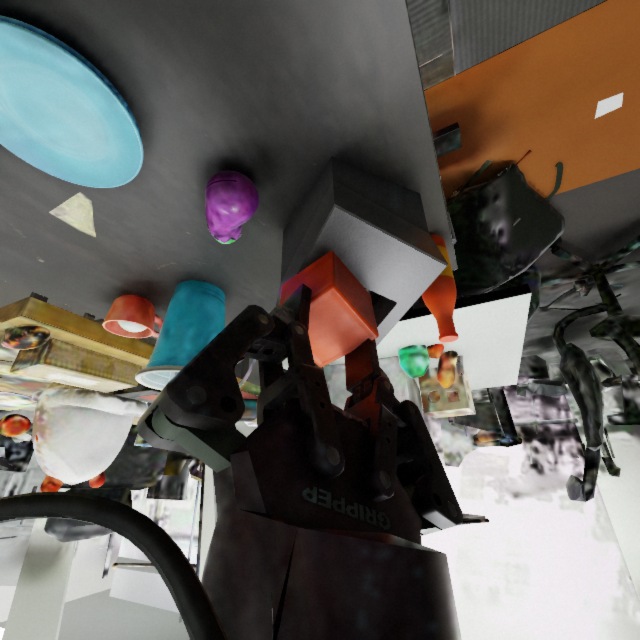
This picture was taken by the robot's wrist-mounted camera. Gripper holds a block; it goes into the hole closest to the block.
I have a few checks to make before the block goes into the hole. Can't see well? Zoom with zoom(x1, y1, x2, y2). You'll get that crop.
zoom(200, 160, 450, 410)
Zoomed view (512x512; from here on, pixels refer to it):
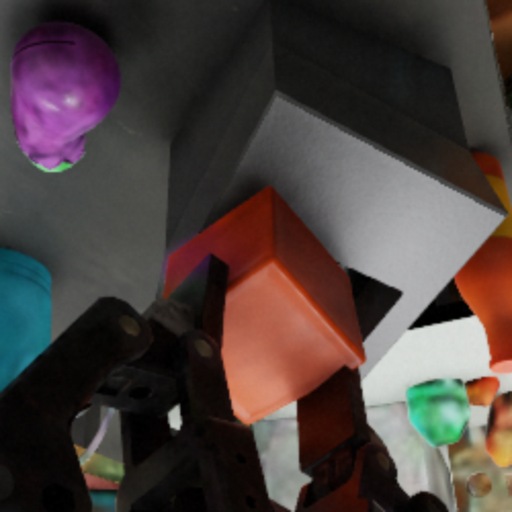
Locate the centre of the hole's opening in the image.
[315, 313]
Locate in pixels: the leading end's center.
[259, 266]
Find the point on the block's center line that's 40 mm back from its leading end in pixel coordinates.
[258, 340]
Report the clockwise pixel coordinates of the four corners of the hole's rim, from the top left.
[290, 240], [405, 292], [335, 375], [229, 333]
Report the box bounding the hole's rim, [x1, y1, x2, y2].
[229, 240, 405, 375]
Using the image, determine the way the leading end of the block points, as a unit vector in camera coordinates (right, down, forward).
[0.02, -0.63, 0.78]
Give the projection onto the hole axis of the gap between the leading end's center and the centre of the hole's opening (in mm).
0.7 mm
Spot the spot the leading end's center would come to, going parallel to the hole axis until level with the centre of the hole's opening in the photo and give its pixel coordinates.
[259, 265]
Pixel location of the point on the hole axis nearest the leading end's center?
[315, 314]
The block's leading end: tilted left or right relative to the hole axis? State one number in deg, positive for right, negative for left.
1
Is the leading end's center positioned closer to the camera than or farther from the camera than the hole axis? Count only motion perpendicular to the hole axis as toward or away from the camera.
closer
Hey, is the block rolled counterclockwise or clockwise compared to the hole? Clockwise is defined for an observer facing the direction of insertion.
clockwise
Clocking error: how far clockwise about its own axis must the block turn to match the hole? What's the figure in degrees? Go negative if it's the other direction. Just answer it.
-24
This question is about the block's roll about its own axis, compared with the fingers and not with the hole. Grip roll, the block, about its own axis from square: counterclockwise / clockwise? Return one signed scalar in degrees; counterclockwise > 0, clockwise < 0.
-12
